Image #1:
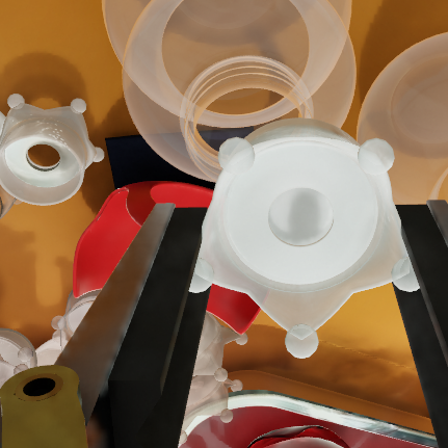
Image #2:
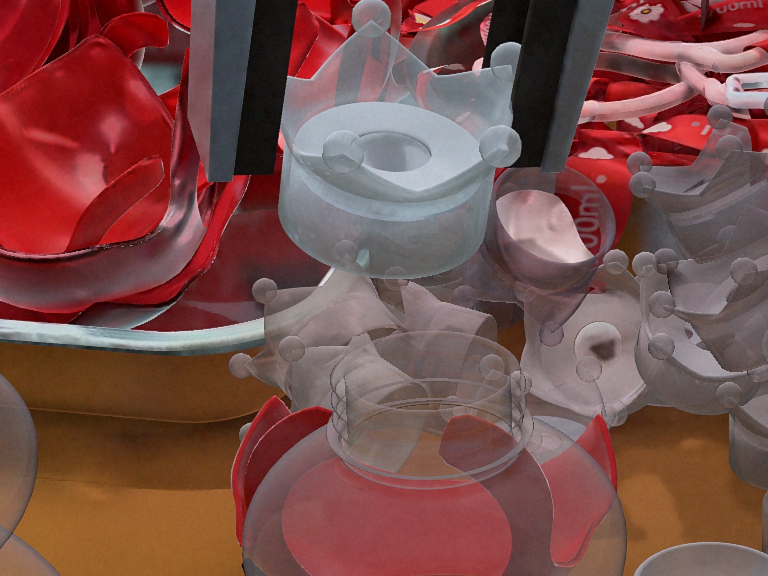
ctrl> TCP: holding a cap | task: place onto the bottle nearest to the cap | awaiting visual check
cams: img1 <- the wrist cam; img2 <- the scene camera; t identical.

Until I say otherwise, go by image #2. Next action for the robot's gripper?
Swing the cap's rear end 8° left and 12° farther from the camera, pivoting on its leading end. Move the cap 7.0 mm right and 7.2 mm farther from the camera. Then push it straight on.
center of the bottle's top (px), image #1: (251, 139)
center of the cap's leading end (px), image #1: (298, 193)
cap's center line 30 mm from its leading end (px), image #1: (304, 246)
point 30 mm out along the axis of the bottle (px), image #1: (261, 200)
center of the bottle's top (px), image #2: (425, 369)
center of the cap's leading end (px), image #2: (382, 217)
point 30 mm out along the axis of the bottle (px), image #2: (419, 227)
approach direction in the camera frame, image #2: [0.04, 0.91, 0.42]
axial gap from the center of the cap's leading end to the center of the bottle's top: 35.5 mm
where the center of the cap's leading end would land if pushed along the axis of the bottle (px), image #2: (390, 388)
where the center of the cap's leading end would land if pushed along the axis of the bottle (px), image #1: (281, 121)
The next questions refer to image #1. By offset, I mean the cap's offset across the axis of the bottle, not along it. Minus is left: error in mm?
9.2 mm
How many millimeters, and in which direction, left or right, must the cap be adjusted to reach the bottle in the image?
9.2 mm, left
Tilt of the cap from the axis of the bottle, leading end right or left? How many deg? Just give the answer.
right, 3°
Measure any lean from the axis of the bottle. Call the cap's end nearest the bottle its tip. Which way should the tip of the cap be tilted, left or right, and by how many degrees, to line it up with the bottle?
Left, 3 degrees
